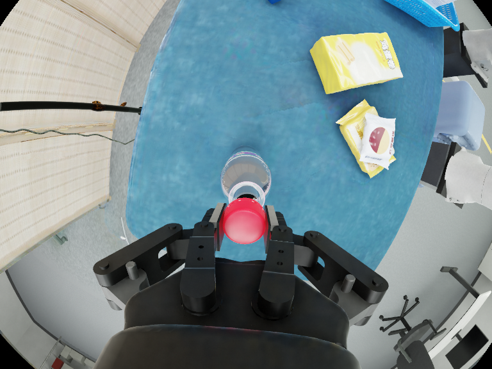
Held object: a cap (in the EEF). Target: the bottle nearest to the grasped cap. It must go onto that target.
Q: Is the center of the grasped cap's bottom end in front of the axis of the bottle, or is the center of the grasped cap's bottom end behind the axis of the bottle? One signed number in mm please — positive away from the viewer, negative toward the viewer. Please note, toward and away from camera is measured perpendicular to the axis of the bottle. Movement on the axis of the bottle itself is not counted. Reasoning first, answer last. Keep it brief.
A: Leading end at [244, 216], bottle at [247, 206]
Gap along the axis ≈ 16.4 mm
Pushed straight on, it lands at [244, 207]
Its miss has a component of 1.5 px away from the viewer
Scale that way ≈ 1.11 px/mm
Offset = 1.5 / 1.11 = 1.4 mm
Answer: 1.4
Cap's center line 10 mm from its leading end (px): [244, 222]
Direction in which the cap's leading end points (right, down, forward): [0.02, -0.35, 0.94]
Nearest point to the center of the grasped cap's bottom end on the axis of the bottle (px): [247, 214]
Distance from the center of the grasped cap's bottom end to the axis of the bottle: 2.4 mm
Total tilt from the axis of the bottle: 4°
